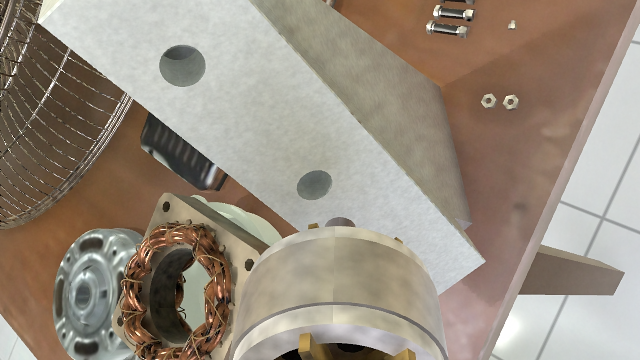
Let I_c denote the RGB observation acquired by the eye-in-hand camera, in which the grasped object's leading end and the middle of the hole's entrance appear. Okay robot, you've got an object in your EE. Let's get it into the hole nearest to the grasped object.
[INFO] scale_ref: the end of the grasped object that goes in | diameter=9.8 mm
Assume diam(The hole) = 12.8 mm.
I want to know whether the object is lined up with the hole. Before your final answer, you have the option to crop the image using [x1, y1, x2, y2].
[260, 100, 490, 330]
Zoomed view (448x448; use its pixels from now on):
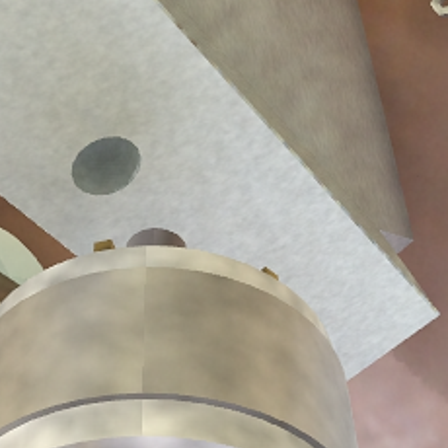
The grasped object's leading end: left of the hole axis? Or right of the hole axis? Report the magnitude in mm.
right, 1.5 mm
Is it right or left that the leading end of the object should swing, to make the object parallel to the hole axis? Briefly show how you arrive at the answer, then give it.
Leading end at (156, 251)
30 mm back along its center line: (154, 397)
If it were straight, that would be at (221, 391)
The difference has a component of 63.6 px left
At about 7.24 px/mm, that's 63.6 / 7.24 = 8.8 mm
Its tail end leans asin(8.8 / 30) = 17° that way, so its leading end points right
Answer: left
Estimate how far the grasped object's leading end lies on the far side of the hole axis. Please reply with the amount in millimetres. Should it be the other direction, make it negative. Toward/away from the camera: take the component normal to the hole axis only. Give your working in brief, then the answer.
Leading end at (156, 251), hole at (106, 166)
Gap along the axis ≈ 26.9 mm
Pushed straight in, it lands at (110, 154)
Its miss has a component of 9.8 px towards the camera
Scale that way ≈ 4.31 px/mm
Offset = 9.8 / 4.31 = 2.3 mm
Answer: -2.3
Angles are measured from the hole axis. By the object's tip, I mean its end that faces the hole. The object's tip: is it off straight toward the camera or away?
Away, by 6°.
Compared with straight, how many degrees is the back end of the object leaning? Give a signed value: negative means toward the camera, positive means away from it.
-6°
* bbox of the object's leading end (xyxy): [124, 227, 187, 274]
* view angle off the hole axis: 40 degrees
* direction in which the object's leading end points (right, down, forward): [0.04, -0.60, 0.80]
